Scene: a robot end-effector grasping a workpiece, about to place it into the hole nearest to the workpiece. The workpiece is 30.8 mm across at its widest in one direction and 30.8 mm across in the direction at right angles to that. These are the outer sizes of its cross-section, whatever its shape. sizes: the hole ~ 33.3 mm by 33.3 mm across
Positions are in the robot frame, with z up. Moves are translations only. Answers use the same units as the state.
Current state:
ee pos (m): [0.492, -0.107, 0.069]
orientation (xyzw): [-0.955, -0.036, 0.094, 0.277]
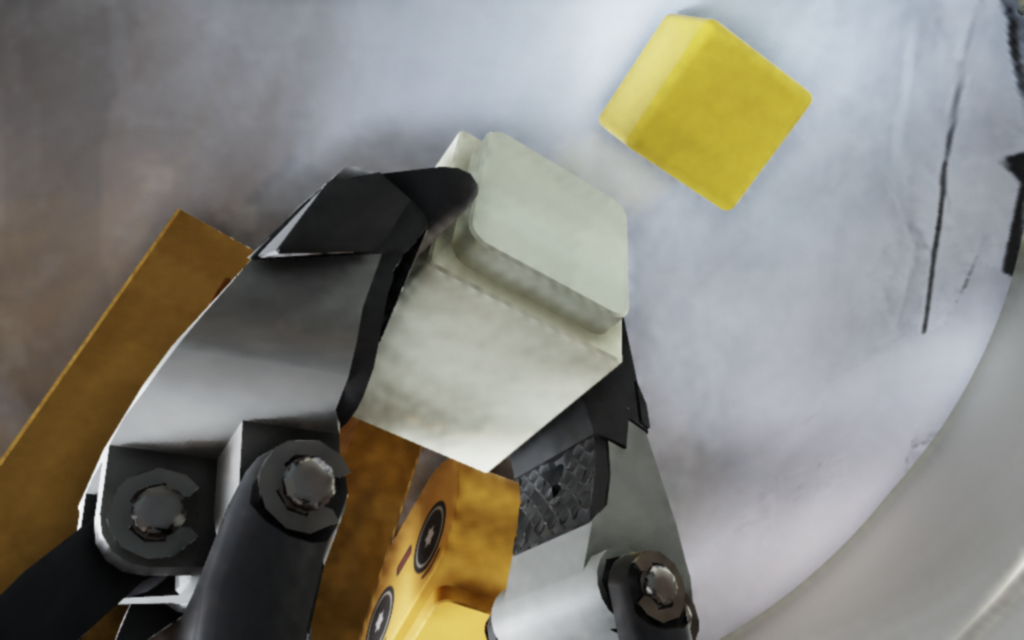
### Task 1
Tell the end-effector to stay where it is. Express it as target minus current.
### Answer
[0.000, 0.000, 0.000]
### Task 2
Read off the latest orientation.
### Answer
[-0.955, -0.036, 0.094, 0.277]
